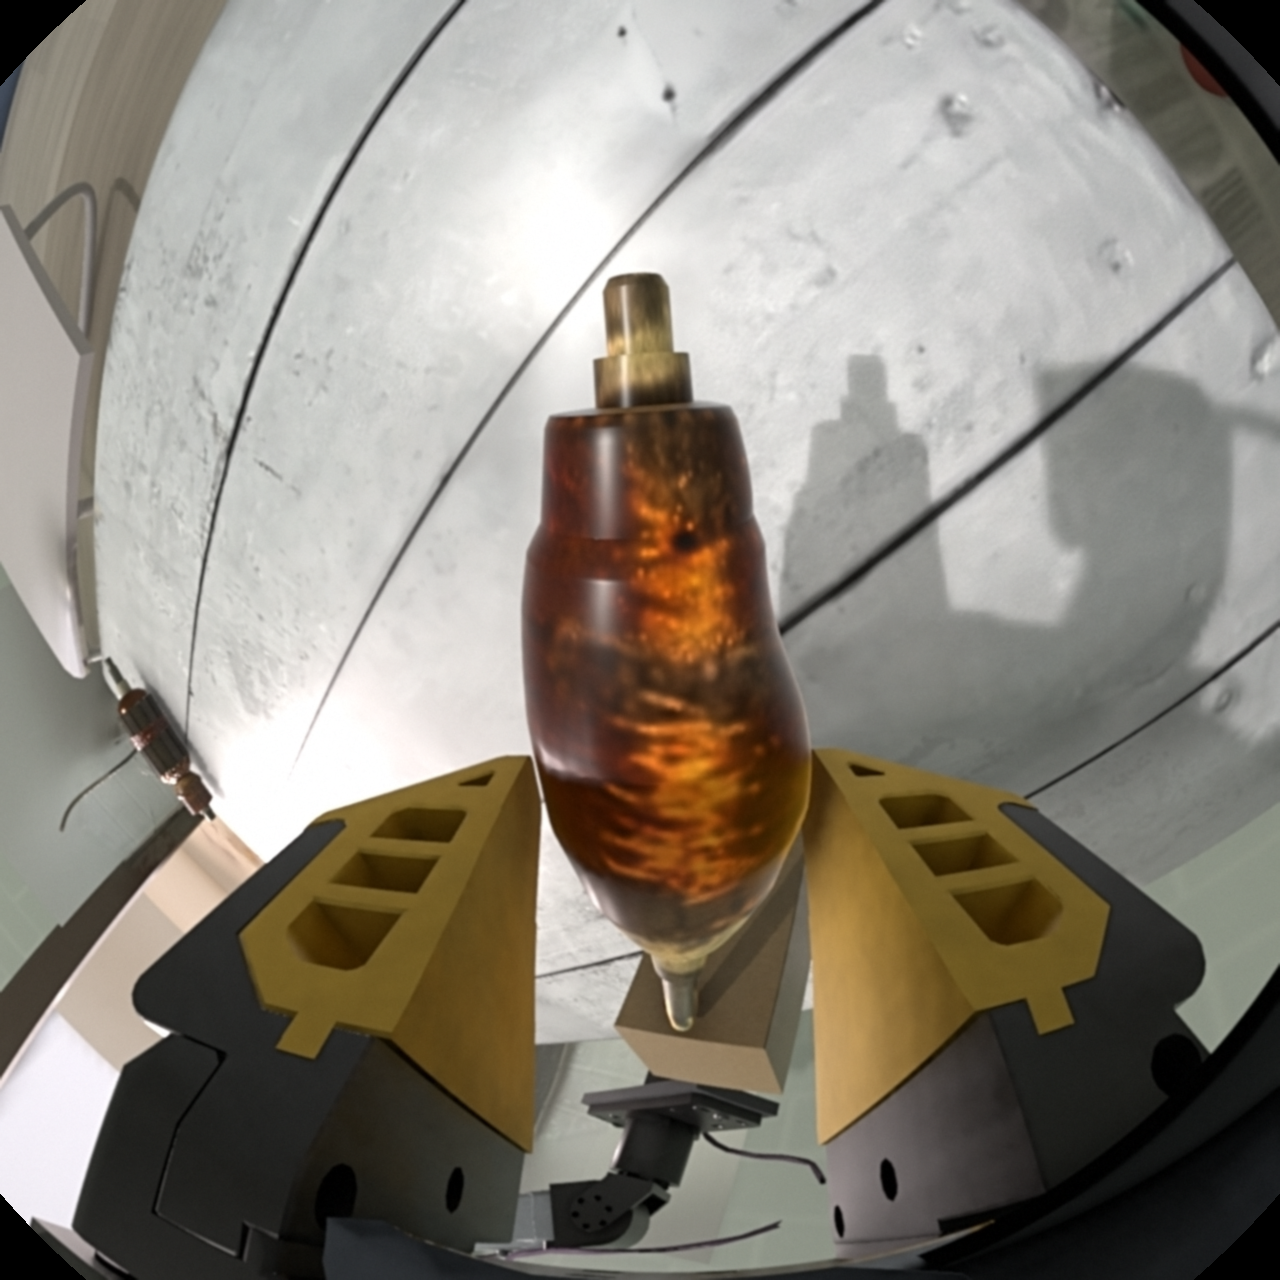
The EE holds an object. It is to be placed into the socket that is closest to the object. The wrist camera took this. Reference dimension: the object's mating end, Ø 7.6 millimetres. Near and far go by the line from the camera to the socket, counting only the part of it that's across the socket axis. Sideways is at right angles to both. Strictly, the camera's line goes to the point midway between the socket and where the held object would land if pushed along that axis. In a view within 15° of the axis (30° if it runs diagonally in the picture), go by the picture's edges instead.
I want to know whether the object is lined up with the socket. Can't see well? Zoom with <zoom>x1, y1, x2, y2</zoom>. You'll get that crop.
<zoom>610, 950, 750, 1090</zoom>
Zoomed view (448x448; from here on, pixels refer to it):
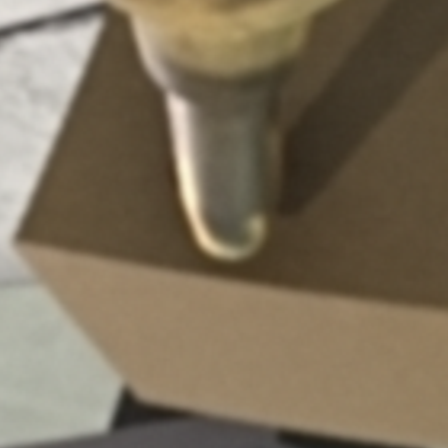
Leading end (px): (234, 231)
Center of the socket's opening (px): (226, 163)
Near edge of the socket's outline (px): (250, 203)
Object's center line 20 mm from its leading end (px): (224, 110)
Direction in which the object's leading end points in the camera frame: [0.09, 0.90, 0.43]
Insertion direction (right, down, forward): [0.29, 0.86, 0.41]
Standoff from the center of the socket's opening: 1.3 mm
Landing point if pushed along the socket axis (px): (238, 238)
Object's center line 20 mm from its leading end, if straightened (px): (165, 117)
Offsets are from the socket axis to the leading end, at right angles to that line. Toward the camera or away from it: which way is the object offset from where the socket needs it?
Toward
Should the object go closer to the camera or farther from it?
Farther
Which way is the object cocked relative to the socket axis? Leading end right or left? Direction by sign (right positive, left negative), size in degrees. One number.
-11
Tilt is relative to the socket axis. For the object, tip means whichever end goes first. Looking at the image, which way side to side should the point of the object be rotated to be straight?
Right
